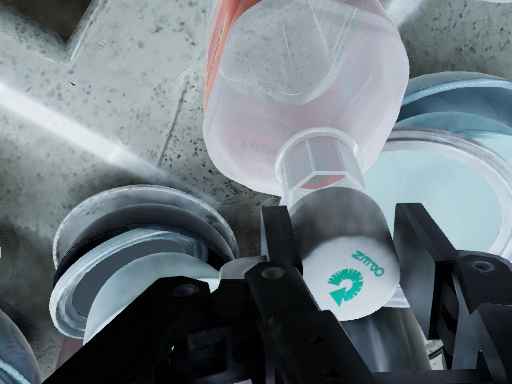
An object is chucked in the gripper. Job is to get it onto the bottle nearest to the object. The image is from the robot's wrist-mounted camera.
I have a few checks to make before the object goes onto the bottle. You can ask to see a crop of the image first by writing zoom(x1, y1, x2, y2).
zoom(230, 70, 470, 310)
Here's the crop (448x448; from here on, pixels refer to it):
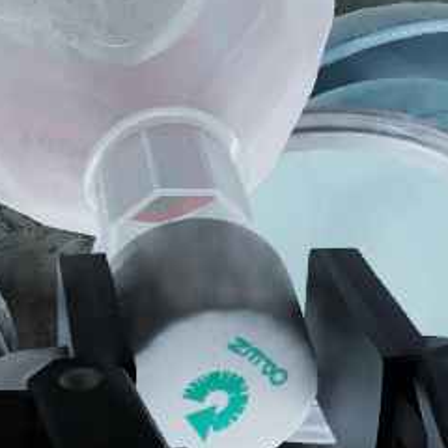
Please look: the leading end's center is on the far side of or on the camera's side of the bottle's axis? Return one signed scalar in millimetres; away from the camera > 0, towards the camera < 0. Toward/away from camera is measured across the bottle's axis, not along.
-4.4
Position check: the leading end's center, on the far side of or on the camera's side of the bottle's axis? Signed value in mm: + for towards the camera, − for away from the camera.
4.4
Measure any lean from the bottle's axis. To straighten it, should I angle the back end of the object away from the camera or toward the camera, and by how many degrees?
Away from the camera, 8 degrees
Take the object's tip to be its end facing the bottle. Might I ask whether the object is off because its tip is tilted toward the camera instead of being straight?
No
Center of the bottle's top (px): [179, 248]
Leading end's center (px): [191, 305]
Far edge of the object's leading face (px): [210, 383]
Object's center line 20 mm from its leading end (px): [211, 378]
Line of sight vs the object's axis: 34 degrees
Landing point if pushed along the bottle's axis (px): [173, 230]
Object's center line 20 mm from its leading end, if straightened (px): [212, 392]
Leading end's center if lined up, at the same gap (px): [197, 323]
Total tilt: 8 degrees
